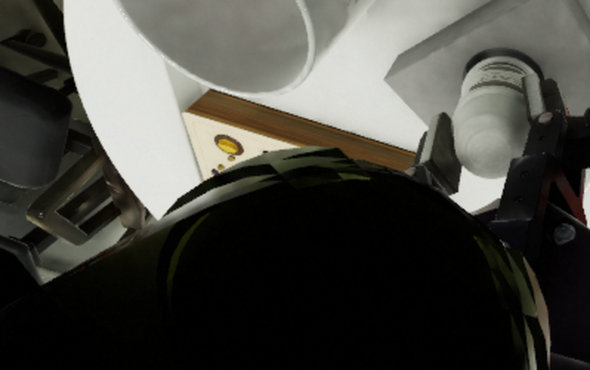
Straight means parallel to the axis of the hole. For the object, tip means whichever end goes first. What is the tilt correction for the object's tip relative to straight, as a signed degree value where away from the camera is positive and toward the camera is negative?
-20°
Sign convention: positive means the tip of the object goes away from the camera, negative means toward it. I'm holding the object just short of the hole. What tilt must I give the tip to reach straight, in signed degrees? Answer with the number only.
-20
